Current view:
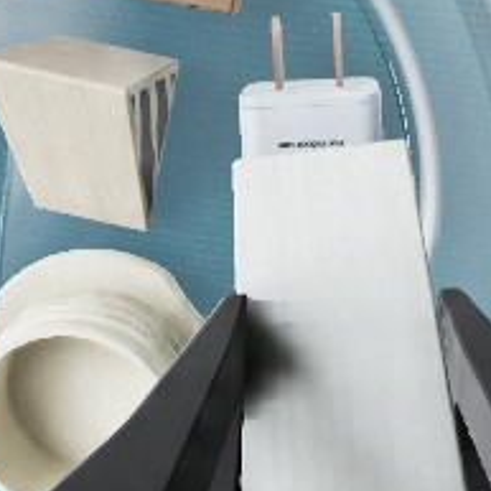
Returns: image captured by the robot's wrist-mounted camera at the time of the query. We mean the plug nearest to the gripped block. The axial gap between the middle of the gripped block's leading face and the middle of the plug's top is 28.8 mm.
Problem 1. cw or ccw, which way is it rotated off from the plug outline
ccw

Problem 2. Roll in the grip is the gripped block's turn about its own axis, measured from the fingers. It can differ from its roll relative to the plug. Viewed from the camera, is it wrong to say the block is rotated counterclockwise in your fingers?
No

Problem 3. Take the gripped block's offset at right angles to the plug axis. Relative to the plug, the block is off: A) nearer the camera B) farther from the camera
B

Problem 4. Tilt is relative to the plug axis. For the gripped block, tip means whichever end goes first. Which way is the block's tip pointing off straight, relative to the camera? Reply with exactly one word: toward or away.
toward

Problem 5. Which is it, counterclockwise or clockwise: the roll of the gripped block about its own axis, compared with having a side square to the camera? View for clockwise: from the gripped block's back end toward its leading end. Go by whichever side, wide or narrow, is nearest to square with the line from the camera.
counterclockwise
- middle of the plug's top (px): (313, 199)
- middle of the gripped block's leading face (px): (336, 268)
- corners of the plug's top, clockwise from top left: (242, 97), (373, 90), (383, 297), (257, 301)
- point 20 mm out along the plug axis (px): (310, 235)
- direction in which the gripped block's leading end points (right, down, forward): [0.05, -0.22, 0.97]
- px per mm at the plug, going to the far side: 4.8
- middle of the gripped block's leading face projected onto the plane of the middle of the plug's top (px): (336, 209)
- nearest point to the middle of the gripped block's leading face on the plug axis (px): (308, 255)
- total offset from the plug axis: 5.0 mm
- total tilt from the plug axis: 4°
